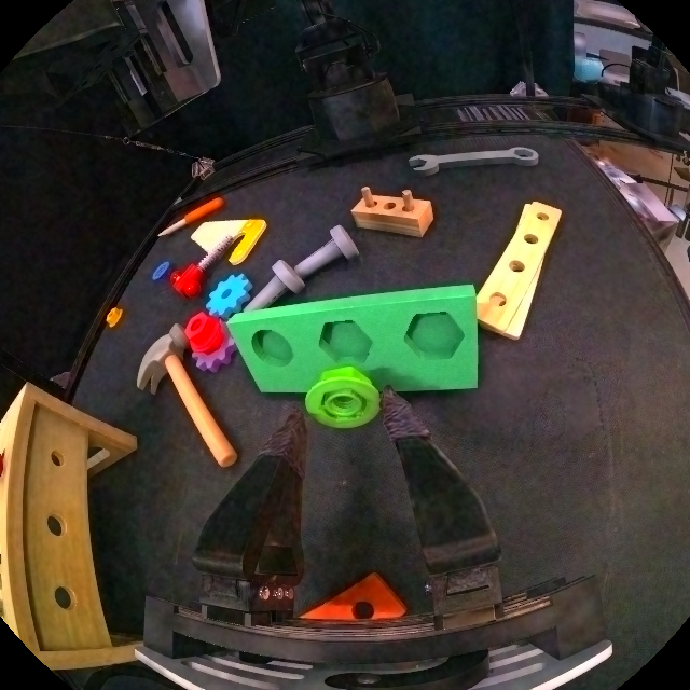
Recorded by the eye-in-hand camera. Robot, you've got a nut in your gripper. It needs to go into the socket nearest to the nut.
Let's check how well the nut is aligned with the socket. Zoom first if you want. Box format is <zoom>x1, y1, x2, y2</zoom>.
<zoom>300, 290, 440, 430</zoom>
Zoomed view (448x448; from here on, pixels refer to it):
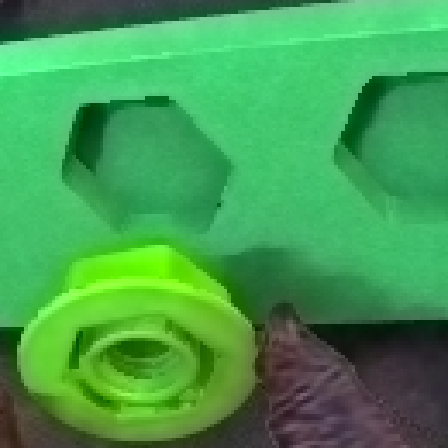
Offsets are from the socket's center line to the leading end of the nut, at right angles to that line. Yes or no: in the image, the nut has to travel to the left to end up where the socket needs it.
Yes
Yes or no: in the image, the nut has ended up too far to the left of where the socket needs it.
No
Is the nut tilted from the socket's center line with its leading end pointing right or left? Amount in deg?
left, 14.0°
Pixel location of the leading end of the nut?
(140, 308)
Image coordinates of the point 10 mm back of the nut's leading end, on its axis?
(139, 358)
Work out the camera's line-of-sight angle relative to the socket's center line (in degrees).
38.4°
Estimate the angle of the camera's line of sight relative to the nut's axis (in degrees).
45.2°
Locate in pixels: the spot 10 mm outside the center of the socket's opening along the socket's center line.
(128, 206)
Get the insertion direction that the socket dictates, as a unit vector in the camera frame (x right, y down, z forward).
[0.25, -0.57, 0.78]
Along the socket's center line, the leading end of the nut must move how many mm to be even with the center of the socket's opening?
29 mm
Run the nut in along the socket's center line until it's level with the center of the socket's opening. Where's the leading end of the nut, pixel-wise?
(183, 196)
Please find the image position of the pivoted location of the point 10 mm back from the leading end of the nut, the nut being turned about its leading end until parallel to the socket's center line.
(122, 355)
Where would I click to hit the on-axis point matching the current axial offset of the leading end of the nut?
(95, 280)
